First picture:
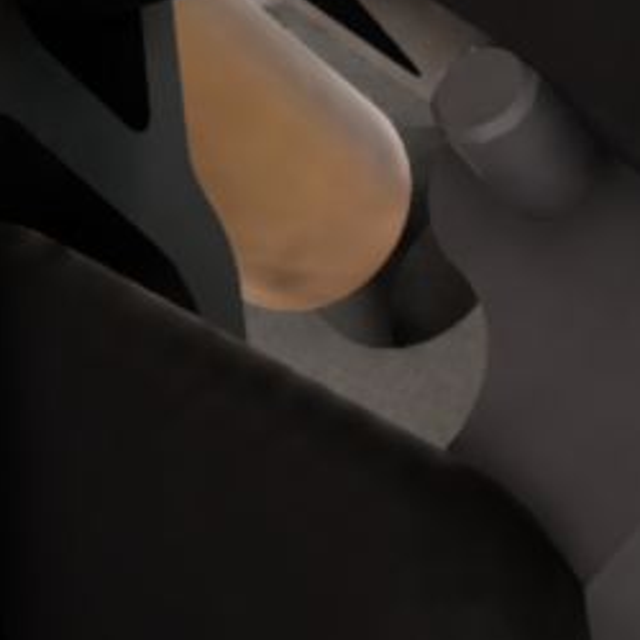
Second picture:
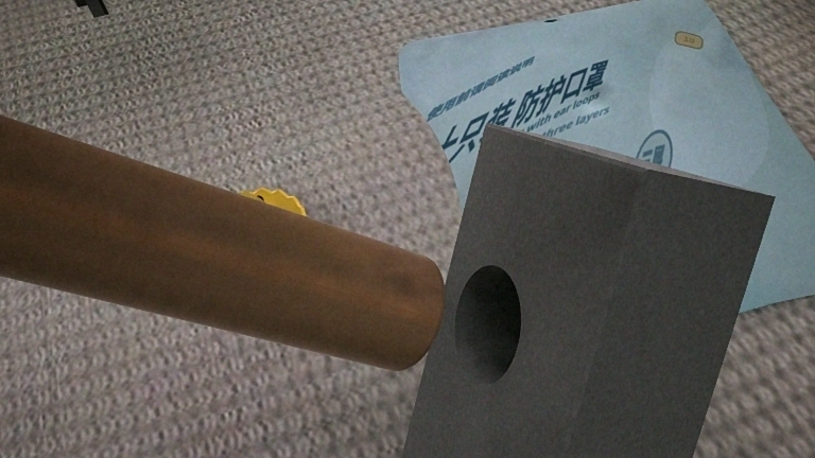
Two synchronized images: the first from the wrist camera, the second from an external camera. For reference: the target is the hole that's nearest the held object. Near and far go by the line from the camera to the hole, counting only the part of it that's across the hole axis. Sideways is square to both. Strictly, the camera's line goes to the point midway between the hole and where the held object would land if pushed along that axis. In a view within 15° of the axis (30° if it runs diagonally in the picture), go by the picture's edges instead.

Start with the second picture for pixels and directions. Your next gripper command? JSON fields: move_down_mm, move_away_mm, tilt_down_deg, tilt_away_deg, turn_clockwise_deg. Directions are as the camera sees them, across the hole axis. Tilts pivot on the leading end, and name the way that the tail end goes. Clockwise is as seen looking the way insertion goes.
{"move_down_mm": 0.9, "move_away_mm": 4.9, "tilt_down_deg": 9, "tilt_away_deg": 5, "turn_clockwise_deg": 0}
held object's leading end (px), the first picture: [304, 199]
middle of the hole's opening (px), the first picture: [403, 235]
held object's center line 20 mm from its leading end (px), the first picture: [234, 149]
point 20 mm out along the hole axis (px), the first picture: [323, 177]
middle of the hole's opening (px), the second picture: [485, 324]
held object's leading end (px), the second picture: [411, 313]
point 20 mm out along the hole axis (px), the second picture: [419, 318]
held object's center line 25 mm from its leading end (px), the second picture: [323, 288]
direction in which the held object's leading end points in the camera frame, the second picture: [0.81, 0.28, 0.51]
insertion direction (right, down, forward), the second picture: [0.88, 0.13, 0.46]
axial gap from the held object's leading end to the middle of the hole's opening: 24.8 mm
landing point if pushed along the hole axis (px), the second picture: [496, 321]
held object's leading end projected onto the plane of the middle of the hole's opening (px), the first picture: [405, 270]
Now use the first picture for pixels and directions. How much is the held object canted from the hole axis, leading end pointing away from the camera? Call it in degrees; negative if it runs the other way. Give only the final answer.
10
